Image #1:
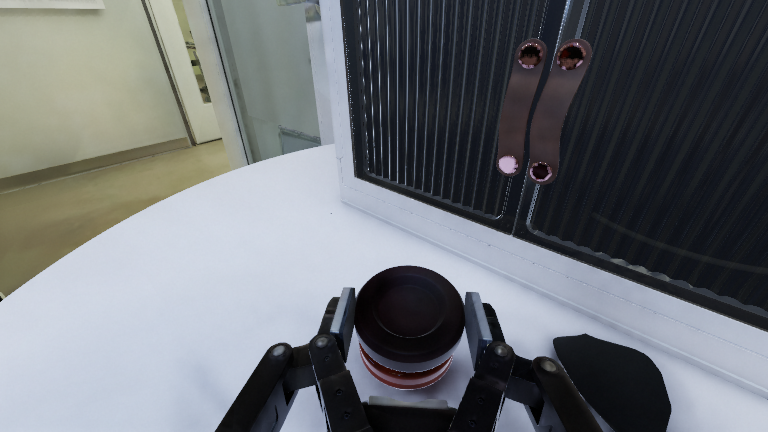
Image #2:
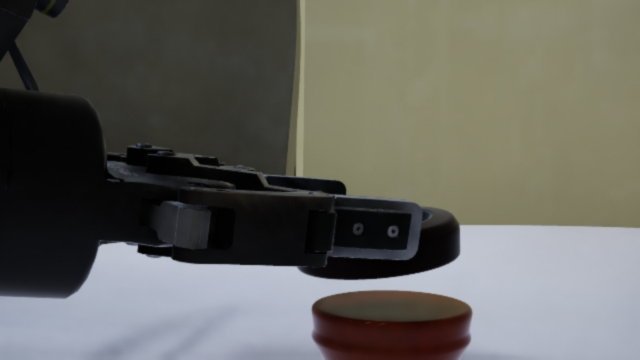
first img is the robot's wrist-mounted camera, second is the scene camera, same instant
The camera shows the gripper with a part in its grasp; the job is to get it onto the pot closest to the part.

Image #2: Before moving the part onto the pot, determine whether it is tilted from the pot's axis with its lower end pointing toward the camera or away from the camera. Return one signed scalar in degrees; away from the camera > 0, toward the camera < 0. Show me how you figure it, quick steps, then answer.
If it were straight, the part would be seen about 80° from end-on
It's seen about 78° from end-on
Its upper end leans 80 - 78 = 2° toward the camera, so its lower end points away from the camera
So: +2

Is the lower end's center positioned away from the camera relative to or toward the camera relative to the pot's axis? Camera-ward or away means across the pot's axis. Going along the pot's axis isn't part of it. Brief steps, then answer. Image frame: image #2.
Image #2: lower end at (378, 261), pot at (392, 305)
Image #1: lower end at (408, 320), pot at (406, 330)
Let g be the gap along the axis, d the offset away from image #2's camera, and s the offset to the right in image #2
s ≈ -5.8 mm
In image #2 it looks 17.5 mm out along the axis: 0.98 g + 0.21 d = 17.5
In image #1 it looks 1.0 mm across the axis (right is positive): -0.9 d + 0.43 s = 1.0
Solving: g = 18.7 mm, d = -3.9 mm
So: toward

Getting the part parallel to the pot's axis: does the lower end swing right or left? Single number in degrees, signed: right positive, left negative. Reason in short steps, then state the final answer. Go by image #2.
Lower end at (378, 261)
10 mm back along its center line: (376, 236)
If it were straight, that would be at (378, 236)
The difference has a component of 2.6 px left
At about 2.5 px/mm, that's 2.6 / 2.5 = 1.0 mm
Its upper end leans asin(1.0 / 10) = 6° that way, so its lower end points right
So: -6
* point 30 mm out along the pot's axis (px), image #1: (407, 298)
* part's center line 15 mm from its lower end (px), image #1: (408, 305)
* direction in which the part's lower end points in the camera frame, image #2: [0.09, 0.98, 0.16]
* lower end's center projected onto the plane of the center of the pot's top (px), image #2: (377, 306)
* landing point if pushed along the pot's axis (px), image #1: (407, 339)

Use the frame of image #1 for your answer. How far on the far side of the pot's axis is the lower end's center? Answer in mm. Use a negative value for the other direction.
-6.9

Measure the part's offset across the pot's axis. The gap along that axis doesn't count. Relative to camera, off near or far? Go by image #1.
Near
